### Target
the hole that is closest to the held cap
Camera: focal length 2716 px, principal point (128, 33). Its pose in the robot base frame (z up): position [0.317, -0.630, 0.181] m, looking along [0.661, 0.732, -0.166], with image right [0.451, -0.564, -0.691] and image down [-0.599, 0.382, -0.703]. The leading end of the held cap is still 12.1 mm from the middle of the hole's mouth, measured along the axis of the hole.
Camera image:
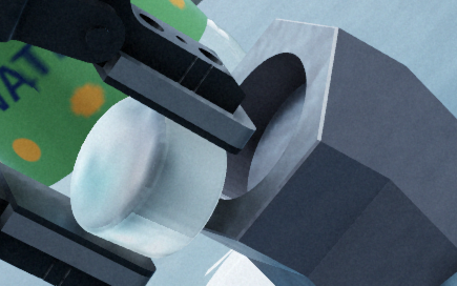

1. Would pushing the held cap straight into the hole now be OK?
Not yet. Swing the held cap's back end 7.6° to the far side, pivoting on its leading end. Move the held cap 20.3 mm toward the top of the picture and 7.4 mm to the far side. Then push it straight in.

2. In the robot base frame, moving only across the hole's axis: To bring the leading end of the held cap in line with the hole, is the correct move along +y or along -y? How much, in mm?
-y, 5.8 mm

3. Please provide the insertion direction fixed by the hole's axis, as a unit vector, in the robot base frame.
[0.36, 0.00, -0.93]

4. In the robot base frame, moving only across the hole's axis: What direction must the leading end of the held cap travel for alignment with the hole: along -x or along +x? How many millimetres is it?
+x, 19.4 mm

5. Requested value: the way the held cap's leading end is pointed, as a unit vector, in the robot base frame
[0.45, 0.09, -0.89]

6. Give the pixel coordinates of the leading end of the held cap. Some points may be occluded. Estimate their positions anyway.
(181, 191)

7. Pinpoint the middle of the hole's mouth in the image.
(255, 125)

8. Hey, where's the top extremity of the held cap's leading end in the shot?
(214, 125)

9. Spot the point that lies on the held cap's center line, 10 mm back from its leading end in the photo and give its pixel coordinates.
(145, 174)

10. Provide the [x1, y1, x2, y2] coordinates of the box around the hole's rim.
[206, 52, 306, 199]

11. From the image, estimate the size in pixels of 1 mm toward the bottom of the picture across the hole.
4.5

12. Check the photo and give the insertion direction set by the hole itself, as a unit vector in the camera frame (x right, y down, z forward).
[0.81, 0.44, 0.39]

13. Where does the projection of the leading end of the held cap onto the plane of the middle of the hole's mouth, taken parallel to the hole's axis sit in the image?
(225, 214)

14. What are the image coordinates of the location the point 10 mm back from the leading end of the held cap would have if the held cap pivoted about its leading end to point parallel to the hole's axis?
(143, 171)
